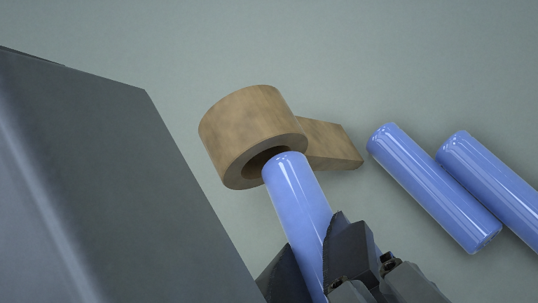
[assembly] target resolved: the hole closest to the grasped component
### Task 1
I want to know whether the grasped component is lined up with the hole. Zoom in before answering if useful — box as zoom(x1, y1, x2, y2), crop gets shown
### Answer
zoom(150, 80, 350, 280)
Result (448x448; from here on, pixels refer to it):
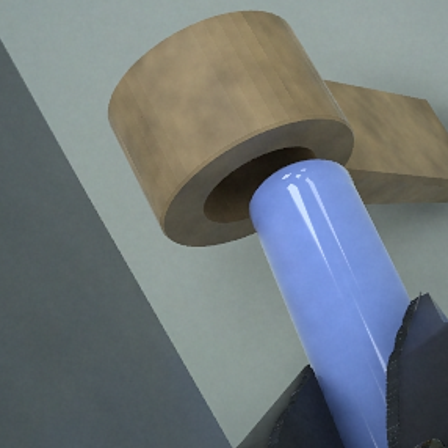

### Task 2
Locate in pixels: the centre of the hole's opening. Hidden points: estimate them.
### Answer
(260,185)

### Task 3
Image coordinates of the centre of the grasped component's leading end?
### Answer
(298,193)

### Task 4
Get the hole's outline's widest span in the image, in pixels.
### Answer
126 px

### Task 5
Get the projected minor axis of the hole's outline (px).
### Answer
52 px

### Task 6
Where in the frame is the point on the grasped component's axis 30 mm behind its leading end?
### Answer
(363,339)

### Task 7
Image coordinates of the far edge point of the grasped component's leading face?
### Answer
(312,220)

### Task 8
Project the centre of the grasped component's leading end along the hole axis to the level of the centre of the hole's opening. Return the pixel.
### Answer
(283,165)

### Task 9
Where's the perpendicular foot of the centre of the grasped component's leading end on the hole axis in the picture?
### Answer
(275,212)

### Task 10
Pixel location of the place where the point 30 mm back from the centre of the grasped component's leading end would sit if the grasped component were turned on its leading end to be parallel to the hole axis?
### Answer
(385,347)

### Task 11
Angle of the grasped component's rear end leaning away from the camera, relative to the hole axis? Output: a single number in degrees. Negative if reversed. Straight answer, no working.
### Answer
-14

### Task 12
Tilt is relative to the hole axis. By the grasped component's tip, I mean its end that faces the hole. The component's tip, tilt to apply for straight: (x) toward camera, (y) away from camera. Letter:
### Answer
x

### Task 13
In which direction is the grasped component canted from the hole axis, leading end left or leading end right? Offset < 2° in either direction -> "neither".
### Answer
Right

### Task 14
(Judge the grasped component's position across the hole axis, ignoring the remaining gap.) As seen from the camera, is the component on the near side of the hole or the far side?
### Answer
near

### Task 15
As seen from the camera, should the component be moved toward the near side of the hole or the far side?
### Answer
far
